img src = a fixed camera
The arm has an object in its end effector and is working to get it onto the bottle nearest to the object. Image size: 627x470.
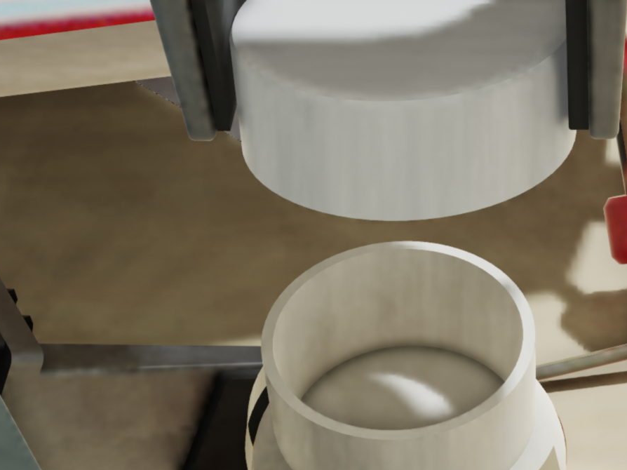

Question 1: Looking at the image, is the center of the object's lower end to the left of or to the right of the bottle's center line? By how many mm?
Right, 4.9 mm

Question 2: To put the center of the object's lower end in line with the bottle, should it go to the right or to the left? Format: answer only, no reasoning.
Left

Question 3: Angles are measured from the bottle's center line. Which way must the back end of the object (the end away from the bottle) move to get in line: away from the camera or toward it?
Toward it

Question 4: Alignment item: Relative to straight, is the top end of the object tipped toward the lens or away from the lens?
The top end is tipped 10° away from the lens.

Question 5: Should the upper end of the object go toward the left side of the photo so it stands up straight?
Yes

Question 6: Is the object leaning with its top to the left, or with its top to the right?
Top to the right

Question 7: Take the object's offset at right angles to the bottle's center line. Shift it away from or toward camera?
Toward

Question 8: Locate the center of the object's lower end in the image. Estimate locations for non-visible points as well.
(408, 130)

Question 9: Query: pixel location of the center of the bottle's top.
(397, 334)

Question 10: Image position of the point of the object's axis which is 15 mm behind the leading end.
(403, 44)

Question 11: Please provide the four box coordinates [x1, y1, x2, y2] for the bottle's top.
[260, 238, 536, 439]

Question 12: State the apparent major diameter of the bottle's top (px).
276 px

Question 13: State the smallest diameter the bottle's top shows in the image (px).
199 px

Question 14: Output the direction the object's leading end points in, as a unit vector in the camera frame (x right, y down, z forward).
[0.07, 0.81, 0.59]

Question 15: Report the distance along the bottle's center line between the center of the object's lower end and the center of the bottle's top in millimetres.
38.0 mm

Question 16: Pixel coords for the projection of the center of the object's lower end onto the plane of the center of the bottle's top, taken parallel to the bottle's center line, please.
(423, 300)
